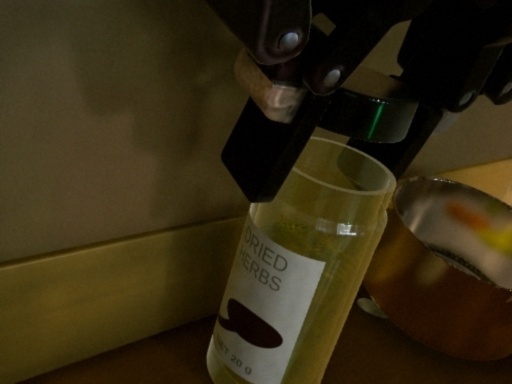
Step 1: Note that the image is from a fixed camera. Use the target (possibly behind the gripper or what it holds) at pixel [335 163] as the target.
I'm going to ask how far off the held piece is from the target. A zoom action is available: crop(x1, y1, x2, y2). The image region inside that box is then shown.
crop(180, 20, 450, 290)
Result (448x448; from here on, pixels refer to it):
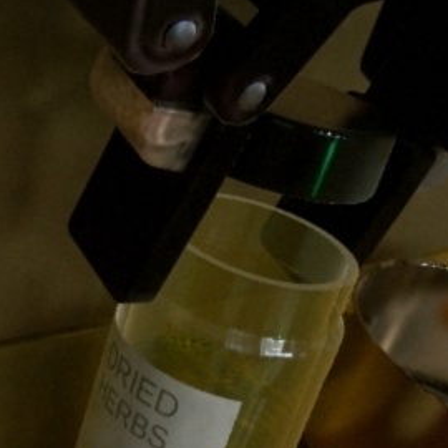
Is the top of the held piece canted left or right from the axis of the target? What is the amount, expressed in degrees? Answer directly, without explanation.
right, 1°
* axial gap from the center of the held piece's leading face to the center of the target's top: 13 mm
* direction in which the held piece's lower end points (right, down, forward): [-0.28, 0.87, 0.41]
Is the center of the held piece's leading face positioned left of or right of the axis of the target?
left
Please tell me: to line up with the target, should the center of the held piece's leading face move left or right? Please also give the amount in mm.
right, 5 mm
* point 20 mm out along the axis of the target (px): (293, 135)
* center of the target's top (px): (257, 237)
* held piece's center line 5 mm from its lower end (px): (266, 126)
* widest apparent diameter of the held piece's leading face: 245 px
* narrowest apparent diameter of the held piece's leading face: 62 px
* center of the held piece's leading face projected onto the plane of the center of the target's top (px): (234, 218)
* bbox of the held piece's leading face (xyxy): [141, 106, 373, 204]
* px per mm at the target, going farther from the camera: 1.9
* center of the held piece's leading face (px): (257, 151)
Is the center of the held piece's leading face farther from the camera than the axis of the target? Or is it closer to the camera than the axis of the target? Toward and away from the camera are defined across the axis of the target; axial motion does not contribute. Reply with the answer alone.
farther
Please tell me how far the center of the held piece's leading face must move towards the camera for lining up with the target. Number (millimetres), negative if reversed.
6
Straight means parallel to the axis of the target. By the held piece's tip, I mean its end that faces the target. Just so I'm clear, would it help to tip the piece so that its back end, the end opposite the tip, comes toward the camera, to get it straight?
Yes
